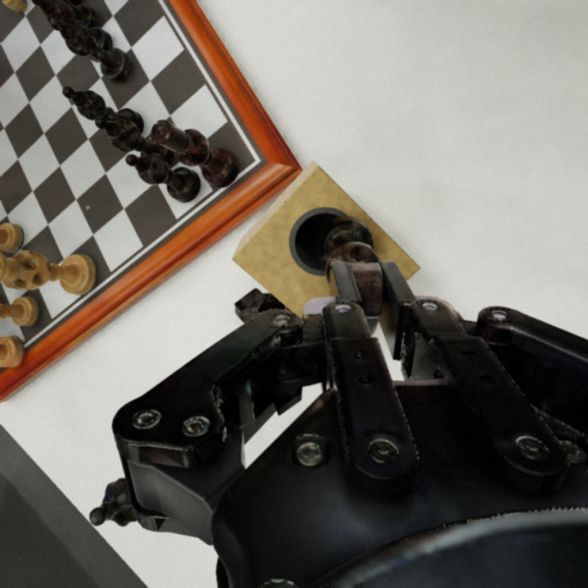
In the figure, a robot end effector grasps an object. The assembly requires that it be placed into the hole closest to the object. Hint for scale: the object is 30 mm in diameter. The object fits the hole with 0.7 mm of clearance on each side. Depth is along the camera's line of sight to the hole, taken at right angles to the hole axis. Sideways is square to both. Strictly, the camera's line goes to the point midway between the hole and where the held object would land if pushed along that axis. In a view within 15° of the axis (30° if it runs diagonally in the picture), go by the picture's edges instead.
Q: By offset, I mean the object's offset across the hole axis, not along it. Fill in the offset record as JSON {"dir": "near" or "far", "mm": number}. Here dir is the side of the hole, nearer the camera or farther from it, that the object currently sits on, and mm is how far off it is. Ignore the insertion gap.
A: {"dir": "far", "mm": 4.4}
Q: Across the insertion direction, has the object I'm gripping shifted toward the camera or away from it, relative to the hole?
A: It has shifted away from the camera.
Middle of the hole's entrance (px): (324, 242)
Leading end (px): (343, 243)
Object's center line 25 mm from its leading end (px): (350, 256)
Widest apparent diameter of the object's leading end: 57 px
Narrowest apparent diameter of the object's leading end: 54 px
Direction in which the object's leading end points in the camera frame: [-0.02, -0.35, 0.94]
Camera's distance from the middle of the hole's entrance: 23.3 cm
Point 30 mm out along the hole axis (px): (329, 257)
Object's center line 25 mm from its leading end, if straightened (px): (350, 255)
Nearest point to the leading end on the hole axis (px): (324, 242)
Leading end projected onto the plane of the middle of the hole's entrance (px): (343, 243)
